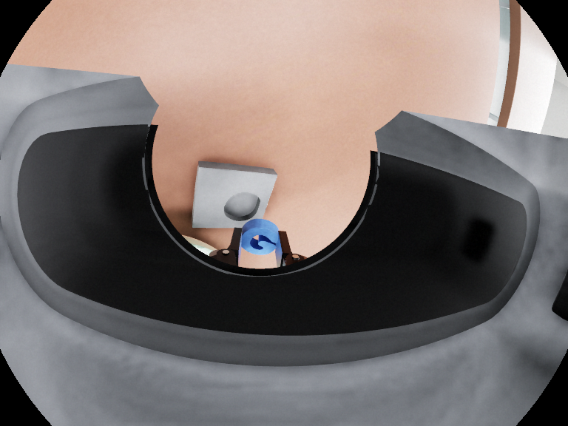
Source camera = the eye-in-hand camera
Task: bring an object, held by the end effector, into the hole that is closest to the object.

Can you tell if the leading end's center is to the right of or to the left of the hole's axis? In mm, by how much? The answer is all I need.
right, 6 mm
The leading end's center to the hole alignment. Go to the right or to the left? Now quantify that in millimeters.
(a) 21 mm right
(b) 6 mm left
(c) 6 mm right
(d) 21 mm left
b
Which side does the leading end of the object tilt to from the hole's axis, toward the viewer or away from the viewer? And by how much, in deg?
away, 8 deg
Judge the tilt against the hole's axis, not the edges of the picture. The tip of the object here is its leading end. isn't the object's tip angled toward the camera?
no
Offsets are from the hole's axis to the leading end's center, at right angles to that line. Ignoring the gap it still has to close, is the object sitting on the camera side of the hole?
No
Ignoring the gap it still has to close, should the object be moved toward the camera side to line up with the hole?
Yes
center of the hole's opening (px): (242, 206)
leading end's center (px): (259, 232)
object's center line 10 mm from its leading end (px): (259, 240)
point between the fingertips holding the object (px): (259, 239)
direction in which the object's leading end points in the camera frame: [-0.07, -0.60, 0.79]
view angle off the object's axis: 42 deg
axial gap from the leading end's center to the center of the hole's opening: 35 mm
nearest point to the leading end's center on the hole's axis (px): (251, 231)
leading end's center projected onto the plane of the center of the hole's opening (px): (249, 207)
